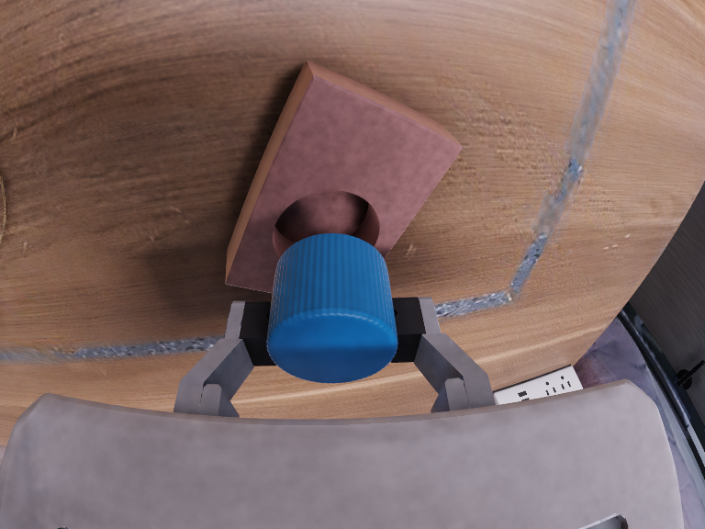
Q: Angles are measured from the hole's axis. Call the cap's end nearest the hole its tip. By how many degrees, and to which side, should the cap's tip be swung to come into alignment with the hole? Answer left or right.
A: 9 degrees, left
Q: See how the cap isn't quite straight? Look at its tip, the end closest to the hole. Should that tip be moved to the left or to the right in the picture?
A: Left
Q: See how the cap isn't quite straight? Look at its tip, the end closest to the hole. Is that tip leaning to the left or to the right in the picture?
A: Right
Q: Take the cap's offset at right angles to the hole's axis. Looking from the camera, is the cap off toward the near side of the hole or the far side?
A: Near side
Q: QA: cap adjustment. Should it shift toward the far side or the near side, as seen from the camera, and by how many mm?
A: Far side, 3 mm
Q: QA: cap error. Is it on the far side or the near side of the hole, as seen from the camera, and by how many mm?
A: Near side, 3 mm
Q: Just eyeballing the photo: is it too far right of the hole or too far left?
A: It's too far left.
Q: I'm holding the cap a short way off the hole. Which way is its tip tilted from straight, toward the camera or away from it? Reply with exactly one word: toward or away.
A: away
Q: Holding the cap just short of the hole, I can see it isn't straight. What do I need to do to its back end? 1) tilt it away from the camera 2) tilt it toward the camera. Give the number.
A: 1
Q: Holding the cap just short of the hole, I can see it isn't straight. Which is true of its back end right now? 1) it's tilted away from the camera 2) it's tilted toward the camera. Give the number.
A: 2
